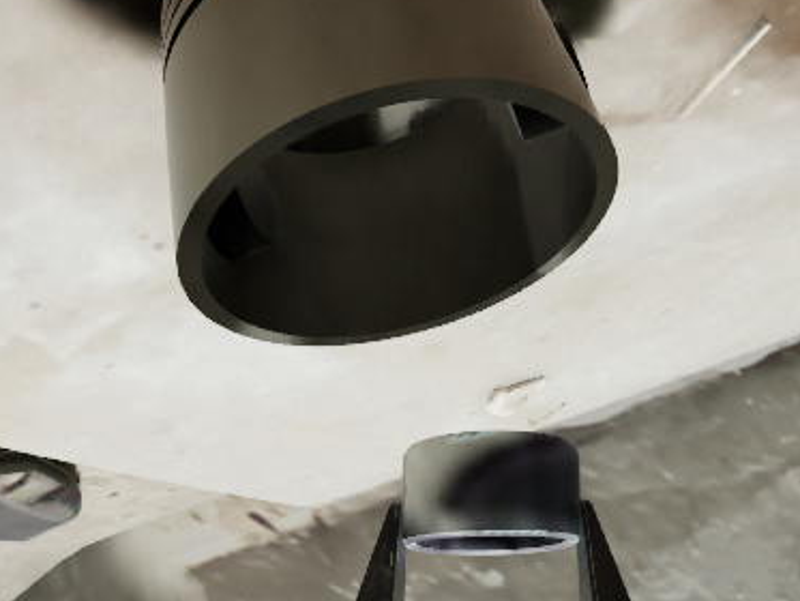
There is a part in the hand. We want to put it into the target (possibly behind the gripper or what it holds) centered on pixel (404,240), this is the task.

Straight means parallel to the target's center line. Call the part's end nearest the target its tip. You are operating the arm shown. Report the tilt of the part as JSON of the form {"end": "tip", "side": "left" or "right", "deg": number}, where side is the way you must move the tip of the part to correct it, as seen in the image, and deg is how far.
{"end": "tip", "side": "left", "deg": 15}
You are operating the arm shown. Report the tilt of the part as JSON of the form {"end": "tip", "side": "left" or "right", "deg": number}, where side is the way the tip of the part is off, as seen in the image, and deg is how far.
{"end": "tip", "side": "right", "deg": 15}
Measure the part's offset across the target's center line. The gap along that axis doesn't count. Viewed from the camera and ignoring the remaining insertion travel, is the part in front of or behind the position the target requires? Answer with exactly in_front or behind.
behind
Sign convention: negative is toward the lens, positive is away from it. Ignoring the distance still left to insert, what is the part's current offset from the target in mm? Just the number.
34.6
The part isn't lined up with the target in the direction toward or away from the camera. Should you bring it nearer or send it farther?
Nearer
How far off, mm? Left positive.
-3.3 mm
